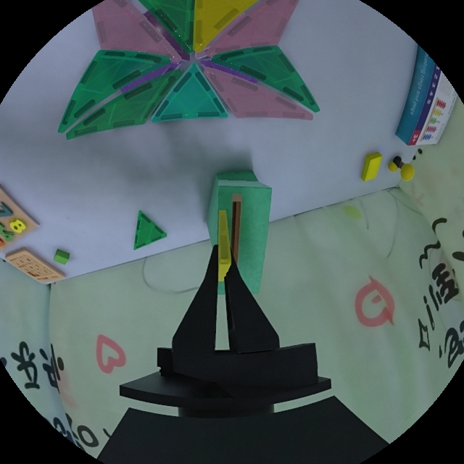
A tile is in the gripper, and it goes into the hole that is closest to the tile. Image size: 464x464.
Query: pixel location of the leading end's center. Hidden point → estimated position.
(221, 248)

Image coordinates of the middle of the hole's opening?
(235, 239)

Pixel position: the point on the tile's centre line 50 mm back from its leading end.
(222, 286)

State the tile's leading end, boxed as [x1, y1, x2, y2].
[217, 209, 225, 279]

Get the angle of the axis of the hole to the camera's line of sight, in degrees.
24°

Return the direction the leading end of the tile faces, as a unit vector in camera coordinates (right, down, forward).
[-0.06, -0.42, 0.90]

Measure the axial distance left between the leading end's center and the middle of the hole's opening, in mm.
12 mm

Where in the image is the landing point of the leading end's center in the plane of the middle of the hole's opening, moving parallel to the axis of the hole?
(221, 242)

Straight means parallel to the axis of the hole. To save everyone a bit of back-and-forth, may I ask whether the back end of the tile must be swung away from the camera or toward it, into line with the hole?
Toward

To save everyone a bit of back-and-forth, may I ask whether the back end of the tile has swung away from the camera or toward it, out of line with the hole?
Away

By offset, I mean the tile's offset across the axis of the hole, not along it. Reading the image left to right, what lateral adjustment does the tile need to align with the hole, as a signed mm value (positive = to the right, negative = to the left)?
+13 mm

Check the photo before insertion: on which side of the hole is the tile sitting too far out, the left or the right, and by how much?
The left, 13 mm

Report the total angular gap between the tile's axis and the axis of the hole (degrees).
4°
